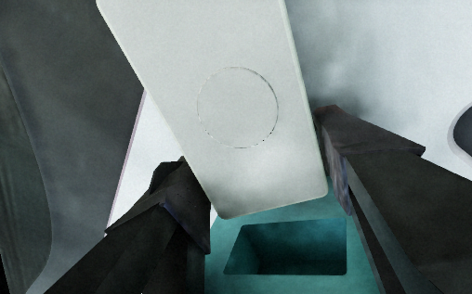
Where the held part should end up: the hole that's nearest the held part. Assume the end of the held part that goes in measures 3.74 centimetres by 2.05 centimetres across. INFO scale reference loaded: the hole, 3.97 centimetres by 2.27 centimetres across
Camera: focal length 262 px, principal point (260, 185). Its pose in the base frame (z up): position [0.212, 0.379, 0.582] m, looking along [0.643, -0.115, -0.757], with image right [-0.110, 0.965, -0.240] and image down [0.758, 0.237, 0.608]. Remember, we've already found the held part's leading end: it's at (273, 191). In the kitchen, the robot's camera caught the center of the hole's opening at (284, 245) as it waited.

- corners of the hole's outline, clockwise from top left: (242, 225), (346, 217), (347, 275), (221, 274)
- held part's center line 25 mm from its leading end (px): (247, 127)
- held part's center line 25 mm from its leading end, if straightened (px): (248, 127)
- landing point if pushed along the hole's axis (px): (284, 217)
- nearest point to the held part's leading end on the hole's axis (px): (272, 218)
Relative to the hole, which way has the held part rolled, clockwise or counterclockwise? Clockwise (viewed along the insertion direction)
counterclockwise
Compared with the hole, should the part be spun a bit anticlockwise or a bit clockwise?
clockwise
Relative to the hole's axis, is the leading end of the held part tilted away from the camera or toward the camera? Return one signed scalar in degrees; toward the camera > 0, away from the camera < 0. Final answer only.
1
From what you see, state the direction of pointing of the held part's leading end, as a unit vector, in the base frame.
[0.89, 0.46, 0.01]
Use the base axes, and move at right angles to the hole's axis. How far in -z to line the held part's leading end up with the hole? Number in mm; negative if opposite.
-13.5
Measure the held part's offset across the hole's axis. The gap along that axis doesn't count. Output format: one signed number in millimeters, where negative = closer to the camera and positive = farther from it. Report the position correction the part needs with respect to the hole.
-13.3
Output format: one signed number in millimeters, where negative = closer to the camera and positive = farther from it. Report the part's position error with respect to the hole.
13.3
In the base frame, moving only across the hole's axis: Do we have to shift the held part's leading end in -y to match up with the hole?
no
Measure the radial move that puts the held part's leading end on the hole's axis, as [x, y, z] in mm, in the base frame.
[-1.2, 2.3, 13.5]
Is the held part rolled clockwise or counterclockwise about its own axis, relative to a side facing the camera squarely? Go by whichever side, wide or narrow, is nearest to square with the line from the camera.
clockwise
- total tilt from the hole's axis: 1°
